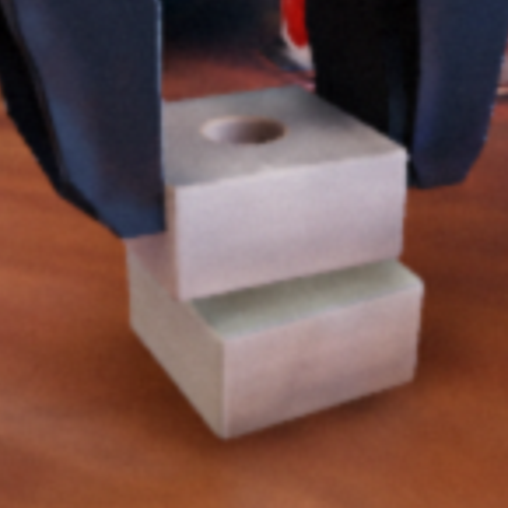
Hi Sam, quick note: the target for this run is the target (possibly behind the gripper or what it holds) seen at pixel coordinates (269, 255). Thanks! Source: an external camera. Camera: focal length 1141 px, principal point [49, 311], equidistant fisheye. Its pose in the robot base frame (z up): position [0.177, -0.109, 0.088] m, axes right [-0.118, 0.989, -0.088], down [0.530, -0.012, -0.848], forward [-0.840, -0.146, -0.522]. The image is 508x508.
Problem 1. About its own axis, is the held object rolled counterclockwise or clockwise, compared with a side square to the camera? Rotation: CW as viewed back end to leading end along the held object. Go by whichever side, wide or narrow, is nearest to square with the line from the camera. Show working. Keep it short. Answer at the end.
Across its leading end, its midline runs from [131, 255] to [346, 215]
Square to the camera, that would run from [124, 233] to [361, 235]
So it's rolled about 25° counterclockwise
So: Counterclockwise
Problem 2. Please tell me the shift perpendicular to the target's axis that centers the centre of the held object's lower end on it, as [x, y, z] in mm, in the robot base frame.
[1.9, 3.4, 0.0]
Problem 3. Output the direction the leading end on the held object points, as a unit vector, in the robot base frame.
[0.06, -0.01, -1.00]
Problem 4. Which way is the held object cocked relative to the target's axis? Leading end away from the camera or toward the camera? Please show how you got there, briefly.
If it were straight, the held object would be seen about 62° from end-on
It's seen about 65° from end-on
Its back end leans 65 - 62 = 3° away from the camera, so its leading end points toward the camera
So: Toward
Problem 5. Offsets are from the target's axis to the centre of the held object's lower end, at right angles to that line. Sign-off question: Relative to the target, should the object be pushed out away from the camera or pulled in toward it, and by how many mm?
In toward the camera, 1.7 mm
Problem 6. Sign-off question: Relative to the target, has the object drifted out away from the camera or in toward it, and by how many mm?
Out away from the camera, 1.7 mm
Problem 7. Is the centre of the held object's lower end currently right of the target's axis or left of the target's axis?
Left
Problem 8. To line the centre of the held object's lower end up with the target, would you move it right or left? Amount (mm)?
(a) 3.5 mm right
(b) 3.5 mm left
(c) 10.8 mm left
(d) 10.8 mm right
a
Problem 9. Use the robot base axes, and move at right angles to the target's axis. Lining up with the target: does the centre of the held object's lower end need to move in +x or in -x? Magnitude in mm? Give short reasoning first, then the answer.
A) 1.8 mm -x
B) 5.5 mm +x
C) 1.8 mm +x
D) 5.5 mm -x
Move right ≈ 3.5 mm, along [0.04, 1.00, 0.00]
Move away from the camera ≈ -1.7 mm, along [-1.00, 0.04, 0.00]
x: 3.5 × 0.04 + -1.7 × -1.0 = 1.8 mm
So: C
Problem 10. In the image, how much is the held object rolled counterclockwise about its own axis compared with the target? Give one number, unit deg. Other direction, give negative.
-2
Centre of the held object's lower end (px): [243, 234]
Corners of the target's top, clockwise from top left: [121, 231], [309, 187], [428, 281], [218, 340]
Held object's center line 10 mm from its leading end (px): [243, 162]
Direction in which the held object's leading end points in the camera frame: [0.07, 0.88, 0.47]
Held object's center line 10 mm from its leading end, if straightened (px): [242, 164]
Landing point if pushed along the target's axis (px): [243, 248]
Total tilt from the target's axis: 3 degrees
